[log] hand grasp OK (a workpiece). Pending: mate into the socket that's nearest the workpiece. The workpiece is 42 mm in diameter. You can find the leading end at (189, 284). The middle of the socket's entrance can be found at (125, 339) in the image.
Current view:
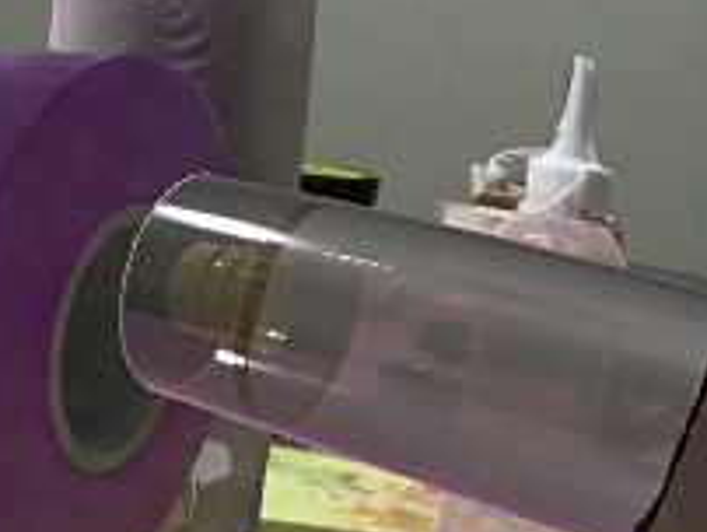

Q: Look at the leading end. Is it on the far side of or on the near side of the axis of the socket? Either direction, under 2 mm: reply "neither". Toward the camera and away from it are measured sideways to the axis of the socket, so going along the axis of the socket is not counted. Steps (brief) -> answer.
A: Leading end at (189, 284), socket at (125, 339)
Gap along the axis ≈ 6.3 mm
Pushed straight in, it lands at (159, 279)
Its miss has a component of 21.7 px to the far side
Scale that way ≈ 2.48 px/mm
Offset = 21.7 / 2.48 = 8.8 mm
Answer: far side

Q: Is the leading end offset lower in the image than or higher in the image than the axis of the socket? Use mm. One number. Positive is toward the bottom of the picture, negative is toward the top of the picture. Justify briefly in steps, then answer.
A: Leading end at (189, 284), socket at (125, 339)
Gap along the axis ≈ 6.3 mm
Pushed straight in, it lands at (159, 279)
Its miss has a component of 65.9 px toward the top of the picture
Scale that way ≈ 5.36 px/mm
Offset = 65.9 / 5.36 = 12.3 mm
Answer: -12.3

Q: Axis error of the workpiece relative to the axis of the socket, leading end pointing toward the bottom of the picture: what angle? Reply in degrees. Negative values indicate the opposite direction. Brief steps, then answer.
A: Leading end at (189, 284)
50 mm back along its center line: (436, 353)
If it were straight, that would be at (449, 336)
The difference has a component of 20.8 px toward the bottom of the picture
At about 6.0 px/mm, that's 20.8 / 6.0 = 3.5 mm
Its back end leans asin(3.5 / 50) = 4° that way, so its leading end points toward the top of the picture
Answer: -4

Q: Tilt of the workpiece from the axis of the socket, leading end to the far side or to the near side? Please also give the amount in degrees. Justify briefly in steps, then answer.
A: If it were straight, the workpiece would be seen about 65° from end-on
It's seen about 58° from end-on
Its back end leans 65 - 58 = 7° to the near side, so its leading end points to the far side
Answer: far side, 7°
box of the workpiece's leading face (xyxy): [119, 174, 248, 392]
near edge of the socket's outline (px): (64, 331)
